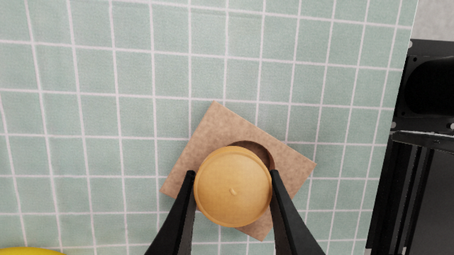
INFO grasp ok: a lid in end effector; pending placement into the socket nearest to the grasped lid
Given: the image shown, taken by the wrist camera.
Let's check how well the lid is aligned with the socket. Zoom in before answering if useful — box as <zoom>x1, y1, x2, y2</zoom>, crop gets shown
<zoom>120, 60, 310, 250</zoom>
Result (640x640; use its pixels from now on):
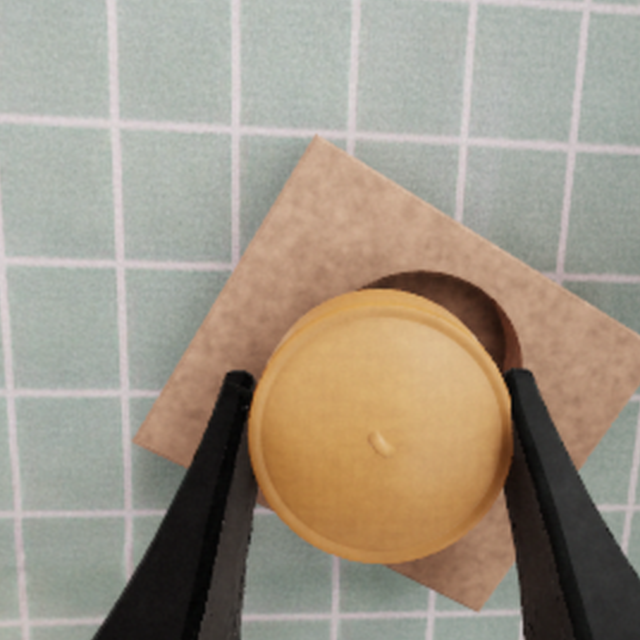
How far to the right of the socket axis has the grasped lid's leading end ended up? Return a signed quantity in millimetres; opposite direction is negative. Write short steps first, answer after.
Leading end at (378, 404), socket at (417, 375)
Gap along the axis ≈ 14.6 mm
Pushed straight in, it lands at (373, 379)
Its miss has a component of 43.5 px to the left
Scale that way ≈ 3.43 px/mm
Offset = 43.5 / 3.43 = 12.7 mm
So: -12.7
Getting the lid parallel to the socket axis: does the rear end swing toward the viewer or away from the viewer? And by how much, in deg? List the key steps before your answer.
If it were straight, the lid would be seen about 29° from end-on
It's seen about 23° from end-on
Its rear end leans 29 - 23 = 6° toward the viewer, so its leading end points away from the viewer
So: Away, 6°
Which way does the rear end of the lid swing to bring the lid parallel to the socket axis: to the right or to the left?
Right
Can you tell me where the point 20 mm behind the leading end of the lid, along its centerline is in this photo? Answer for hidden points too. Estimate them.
(381, 441)
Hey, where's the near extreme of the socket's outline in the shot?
(387, 275)
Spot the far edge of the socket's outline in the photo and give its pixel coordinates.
(445, 468)
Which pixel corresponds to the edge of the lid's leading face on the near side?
(344, 293)
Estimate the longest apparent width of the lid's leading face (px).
234 px
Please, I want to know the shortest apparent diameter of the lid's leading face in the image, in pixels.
228 px
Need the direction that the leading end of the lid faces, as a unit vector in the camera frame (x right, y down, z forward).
[0.00, -0.06, 1.00]
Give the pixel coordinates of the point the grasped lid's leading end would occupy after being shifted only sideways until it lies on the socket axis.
(427, 400)
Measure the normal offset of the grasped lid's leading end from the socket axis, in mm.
13.0 mm
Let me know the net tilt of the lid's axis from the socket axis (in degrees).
7°
